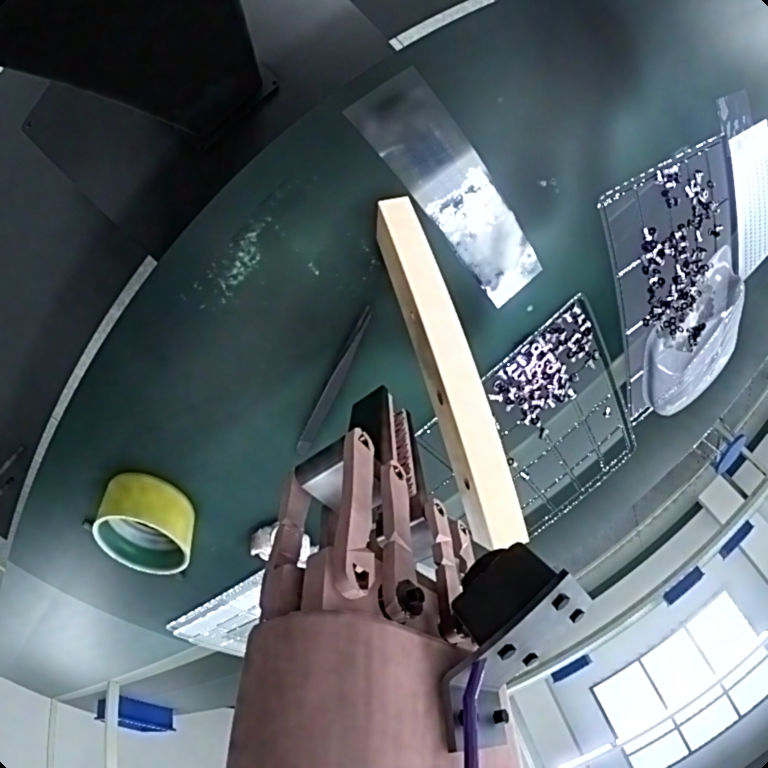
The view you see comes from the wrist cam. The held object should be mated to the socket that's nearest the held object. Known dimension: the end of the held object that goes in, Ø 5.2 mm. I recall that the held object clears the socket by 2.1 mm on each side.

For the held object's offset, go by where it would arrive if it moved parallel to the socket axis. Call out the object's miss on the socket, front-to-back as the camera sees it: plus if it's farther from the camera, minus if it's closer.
+6.8 mm
